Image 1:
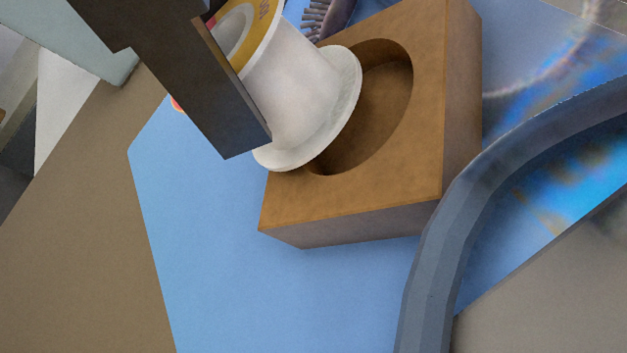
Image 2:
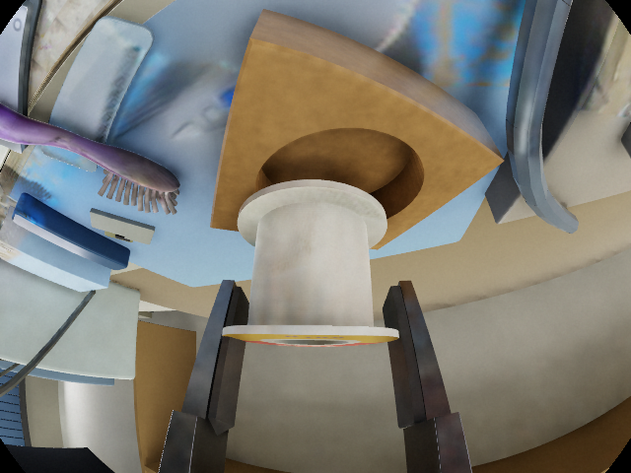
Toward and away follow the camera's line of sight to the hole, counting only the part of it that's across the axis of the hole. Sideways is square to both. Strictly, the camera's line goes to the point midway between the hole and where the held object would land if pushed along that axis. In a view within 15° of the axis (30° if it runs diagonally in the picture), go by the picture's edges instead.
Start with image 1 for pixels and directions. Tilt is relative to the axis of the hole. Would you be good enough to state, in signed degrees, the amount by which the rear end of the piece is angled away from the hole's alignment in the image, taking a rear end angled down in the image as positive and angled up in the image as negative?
-3°
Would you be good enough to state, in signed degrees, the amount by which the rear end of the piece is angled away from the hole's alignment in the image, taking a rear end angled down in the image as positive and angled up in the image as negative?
-3°
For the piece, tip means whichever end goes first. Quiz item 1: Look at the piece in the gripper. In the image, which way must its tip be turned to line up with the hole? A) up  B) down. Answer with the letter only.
A
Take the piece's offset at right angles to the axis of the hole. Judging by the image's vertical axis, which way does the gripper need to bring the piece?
Up
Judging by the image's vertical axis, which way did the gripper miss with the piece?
Down
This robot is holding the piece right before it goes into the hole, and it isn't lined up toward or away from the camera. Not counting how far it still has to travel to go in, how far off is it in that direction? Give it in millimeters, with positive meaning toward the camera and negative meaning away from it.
-14 mm
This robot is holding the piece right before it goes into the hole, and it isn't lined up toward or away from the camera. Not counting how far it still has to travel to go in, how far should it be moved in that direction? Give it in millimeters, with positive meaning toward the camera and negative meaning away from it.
+14 mm
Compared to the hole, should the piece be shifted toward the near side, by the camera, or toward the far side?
Toward the near side, 14 mm.
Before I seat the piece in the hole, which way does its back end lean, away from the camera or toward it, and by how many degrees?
Away from the camera, by 3 degrees.
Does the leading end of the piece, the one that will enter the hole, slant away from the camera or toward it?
toward
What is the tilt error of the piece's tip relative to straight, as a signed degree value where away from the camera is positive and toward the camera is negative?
-3°
